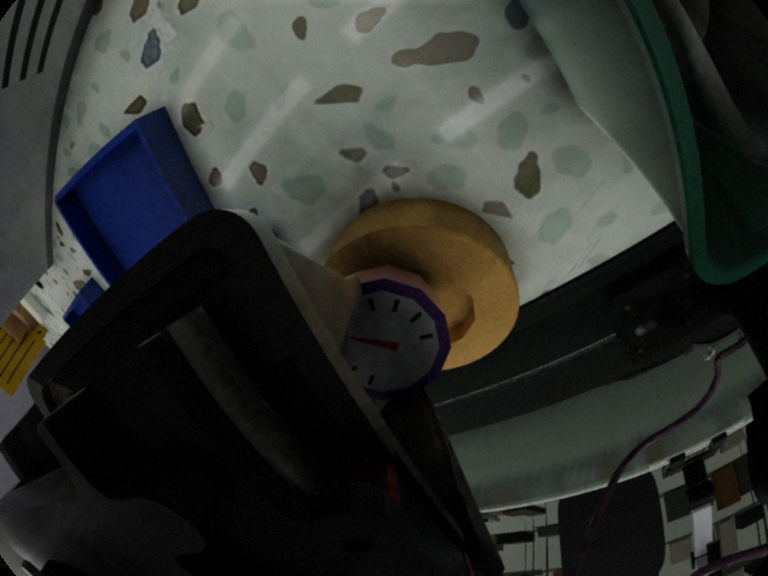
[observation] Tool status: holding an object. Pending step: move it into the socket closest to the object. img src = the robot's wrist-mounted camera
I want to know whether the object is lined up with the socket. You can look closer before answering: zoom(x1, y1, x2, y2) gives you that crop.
zoom(210, 110, 560, 460)
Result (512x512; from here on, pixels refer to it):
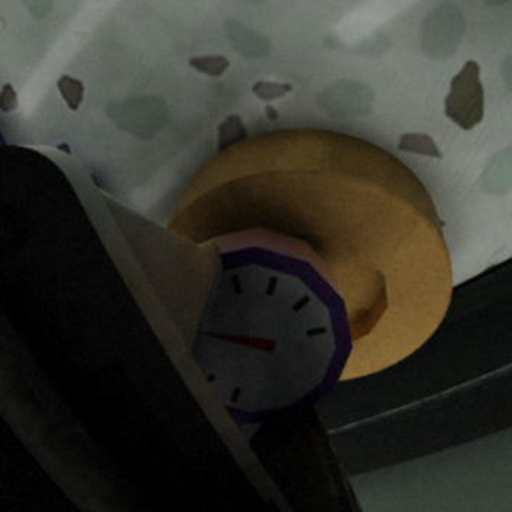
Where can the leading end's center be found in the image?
(257, 311)
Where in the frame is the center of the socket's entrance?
(302, 301)
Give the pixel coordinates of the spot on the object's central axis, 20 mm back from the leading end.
(252, 344)
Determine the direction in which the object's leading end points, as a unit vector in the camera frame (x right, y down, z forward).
[0.06, -0.28, 0.96]
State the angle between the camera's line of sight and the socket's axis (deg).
47 deg
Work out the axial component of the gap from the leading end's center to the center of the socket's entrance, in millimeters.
13.0 mm
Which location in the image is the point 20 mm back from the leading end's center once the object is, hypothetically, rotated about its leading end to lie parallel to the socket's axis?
(247, 371)
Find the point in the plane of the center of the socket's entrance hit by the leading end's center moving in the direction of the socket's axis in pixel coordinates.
(262, 278)
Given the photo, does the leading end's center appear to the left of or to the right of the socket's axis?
Left
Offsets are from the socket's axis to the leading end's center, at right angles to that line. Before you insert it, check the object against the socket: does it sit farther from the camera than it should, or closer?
Closer
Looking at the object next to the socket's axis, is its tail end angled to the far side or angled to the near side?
Near side
